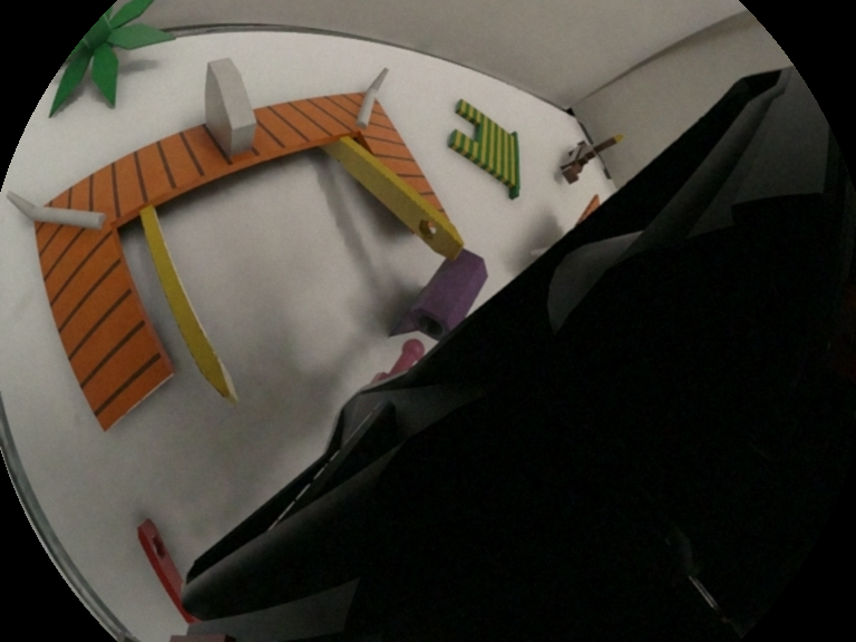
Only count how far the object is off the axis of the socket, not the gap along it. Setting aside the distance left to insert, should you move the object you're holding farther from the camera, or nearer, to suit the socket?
Nearer

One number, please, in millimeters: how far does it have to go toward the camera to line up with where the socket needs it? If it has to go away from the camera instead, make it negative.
+7 mm

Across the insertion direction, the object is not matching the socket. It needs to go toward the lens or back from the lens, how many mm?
Toward the lens, 7 mm.

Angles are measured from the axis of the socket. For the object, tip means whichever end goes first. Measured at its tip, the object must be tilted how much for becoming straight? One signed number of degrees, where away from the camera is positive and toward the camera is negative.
-7.3°
